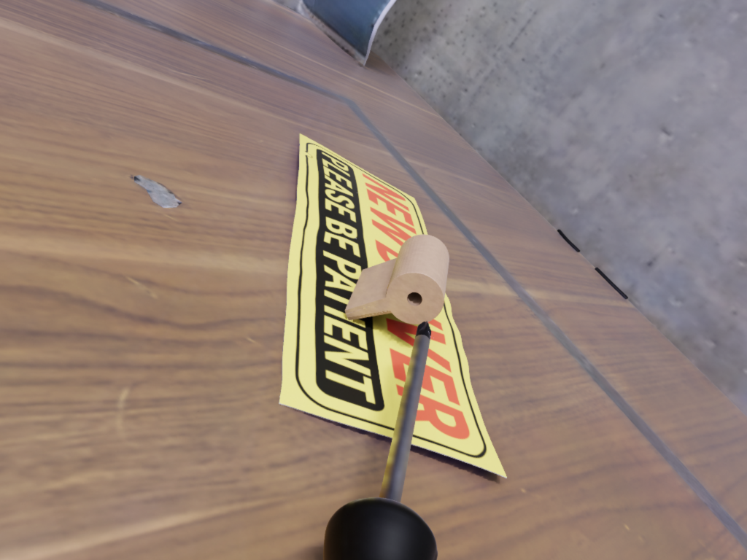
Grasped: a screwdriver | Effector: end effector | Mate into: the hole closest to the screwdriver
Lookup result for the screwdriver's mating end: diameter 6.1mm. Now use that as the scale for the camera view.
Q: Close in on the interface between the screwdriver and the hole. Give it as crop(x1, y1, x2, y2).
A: crop(390, 250, 490, 350)
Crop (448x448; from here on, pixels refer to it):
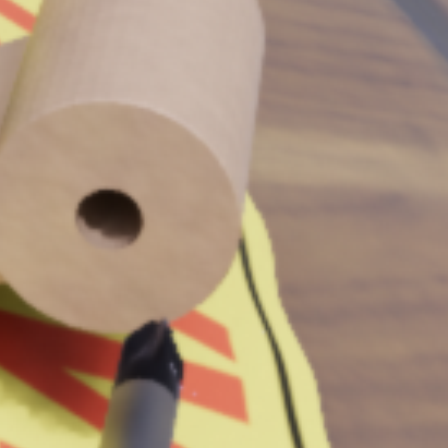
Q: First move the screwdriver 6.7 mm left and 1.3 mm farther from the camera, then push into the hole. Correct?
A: No. Tilt the screwdriver's tail end 2 deg closer to the camera, pivoting on its leading end. Then make that move, and guide it straight in.
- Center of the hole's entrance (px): (108, 219)
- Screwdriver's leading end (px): (159, 325)
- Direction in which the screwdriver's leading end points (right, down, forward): [0.18, -0.45, 0.87]
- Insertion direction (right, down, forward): [0.16, -0.42, 0.89]
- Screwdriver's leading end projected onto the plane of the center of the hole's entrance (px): (177, 221)
